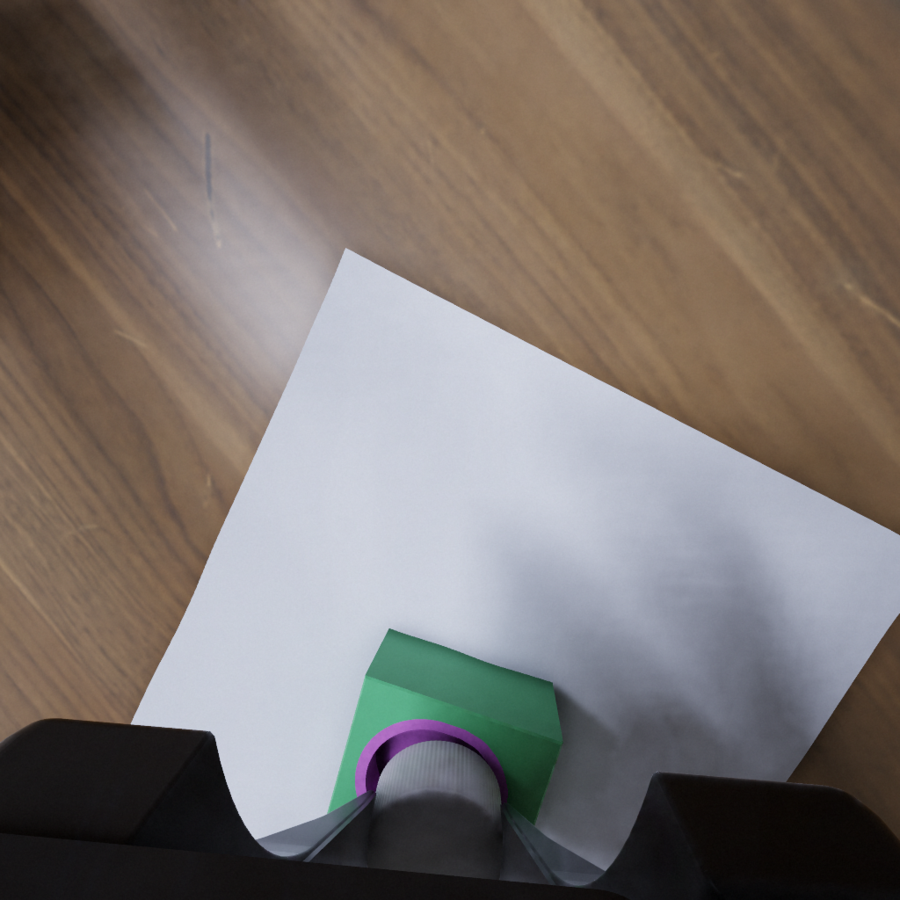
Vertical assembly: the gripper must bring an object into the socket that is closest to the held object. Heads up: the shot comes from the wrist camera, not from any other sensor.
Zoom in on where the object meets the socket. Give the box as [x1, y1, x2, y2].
[340, 620, 620, 900]
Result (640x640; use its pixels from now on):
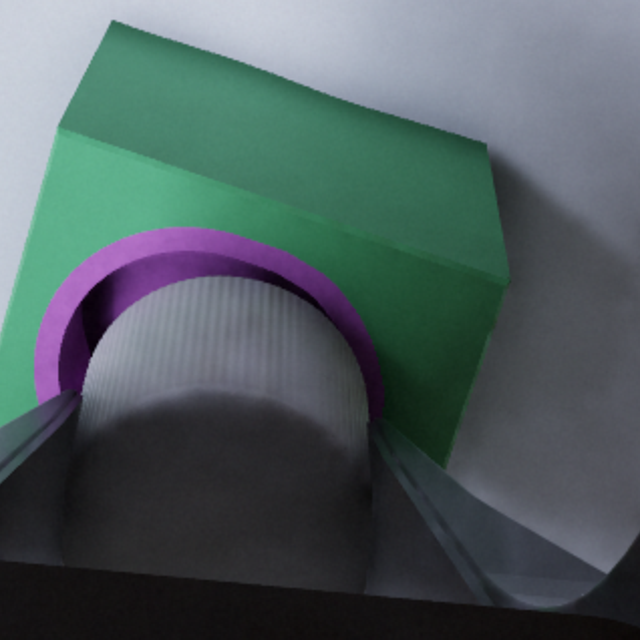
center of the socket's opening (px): [205, 390]
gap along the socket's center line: 2 mm
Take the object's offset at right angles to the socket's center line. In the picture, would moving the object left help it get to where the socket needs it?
Yes
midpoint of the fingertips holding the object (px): [213, 436]
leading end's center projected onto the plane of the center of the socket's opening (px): [232, 395]
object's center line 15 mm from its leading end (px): [224, 516]
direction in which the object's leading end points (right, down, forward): [0.03, -0.11, 0.99]
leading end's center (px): [230, 406]
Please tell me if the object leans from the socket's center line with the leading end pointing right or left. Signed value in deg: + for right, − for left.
-4.6
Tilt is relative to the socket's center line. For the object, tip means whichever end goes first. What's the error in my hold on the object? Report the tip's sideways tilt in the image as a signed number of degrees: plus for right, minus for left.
-4.6°
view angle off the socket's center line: 43.0°
